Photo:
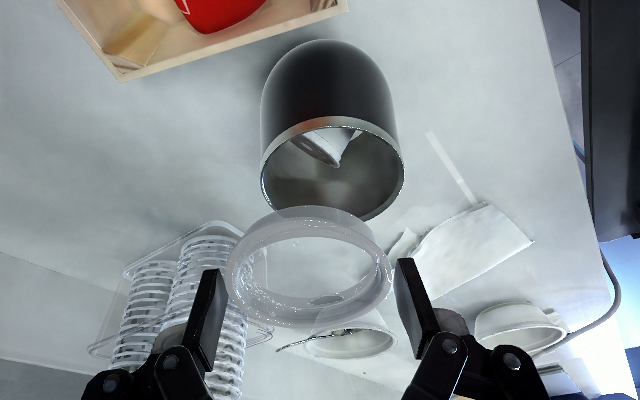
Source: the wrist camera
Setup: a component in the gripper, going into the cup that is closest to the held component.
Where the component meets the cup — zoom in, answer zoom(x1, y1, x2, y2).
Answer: zoom(160, 0, 490, 330)
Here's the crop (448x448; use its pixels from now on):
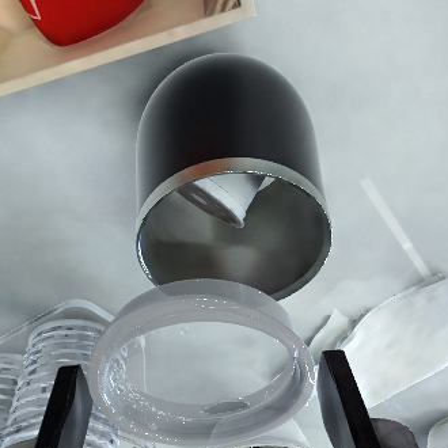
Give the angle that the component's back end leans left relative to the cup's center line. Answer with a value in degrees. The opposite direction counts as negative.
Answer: -1
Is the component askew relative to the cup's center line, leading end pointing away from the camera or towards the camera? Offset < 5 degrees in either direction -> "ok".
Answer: Away
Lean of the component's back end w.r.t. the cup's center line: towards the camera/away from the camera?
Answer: Towards
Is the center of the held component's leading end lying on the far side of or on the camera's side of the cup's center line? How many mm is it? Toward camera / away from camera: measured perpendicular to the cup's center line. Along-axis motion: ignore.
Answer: 16 mm to the far side
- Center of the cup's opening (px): [234, 251]
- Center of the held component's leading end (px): [203, 350]
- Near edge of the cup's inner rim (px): [233, 174]
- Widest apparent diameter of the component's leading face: 191 px
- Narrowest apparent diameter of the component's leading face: 126 px
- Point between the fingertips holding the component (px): [202, 349]
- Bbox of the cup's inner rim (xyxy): [140, 175, 327, 308]
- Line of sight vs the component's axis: 50 degrees
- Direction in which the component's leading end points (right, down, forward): [-0.04, -0.64, 0.77]
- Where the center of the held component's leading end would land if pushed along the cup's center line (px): [202, 279]
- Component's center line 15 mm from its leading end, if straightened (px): [204, 386]
